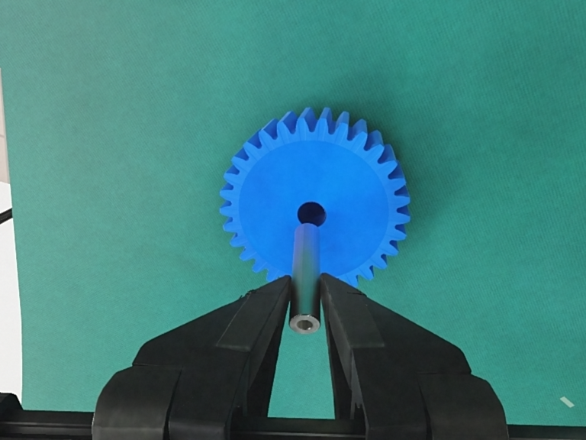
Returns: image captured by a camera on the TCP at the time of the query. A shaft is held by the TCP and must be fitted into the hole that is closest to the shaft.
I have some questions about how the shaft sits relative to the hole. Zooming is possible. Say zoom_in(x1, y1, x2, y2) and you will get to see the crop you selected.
zoom_in(200, 150, 360, 310)
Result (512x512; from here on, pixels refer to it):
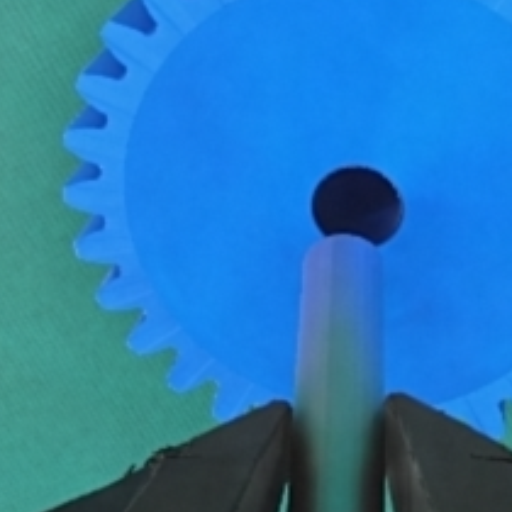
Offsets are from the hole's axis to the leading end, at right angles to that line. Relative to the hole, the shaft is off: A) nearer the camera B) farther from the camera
B
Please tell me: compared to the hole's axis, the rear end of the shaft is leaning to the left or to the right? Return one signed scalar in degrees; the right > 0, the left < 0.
+8
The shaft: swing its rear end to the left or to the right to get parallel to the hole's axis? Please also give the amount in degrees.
left, 8°
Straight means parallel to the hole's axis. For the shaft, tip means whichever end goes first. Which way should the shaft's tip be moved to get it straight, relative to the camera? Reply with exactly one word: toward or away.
away
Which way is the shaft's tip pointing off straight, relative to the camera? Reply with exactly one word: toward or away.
toward
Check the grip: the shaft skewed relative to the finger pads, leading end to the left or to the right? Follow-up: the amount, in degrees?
0°
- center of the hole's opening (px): (357, 208)
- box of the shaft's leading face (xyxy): [303, 233, 383, 293]
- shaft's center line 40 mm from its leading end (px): (337, 470)
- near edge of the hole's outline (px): (367, 169)
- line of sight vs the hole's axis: 25°
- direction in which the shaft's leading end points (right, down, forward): [0.05, -0.62, 0.78]
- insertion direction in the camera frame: [0.14, -0.42, 0.90]
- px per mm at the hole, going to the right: 6.3
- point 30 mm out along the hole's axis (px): (335, 296)
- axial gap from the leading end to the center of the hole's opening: 14.3 mm
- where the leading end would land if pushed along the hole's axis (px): (353, 224)
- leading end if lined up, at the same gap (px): (347, 247)
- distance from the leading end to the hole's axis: 2.9 mm
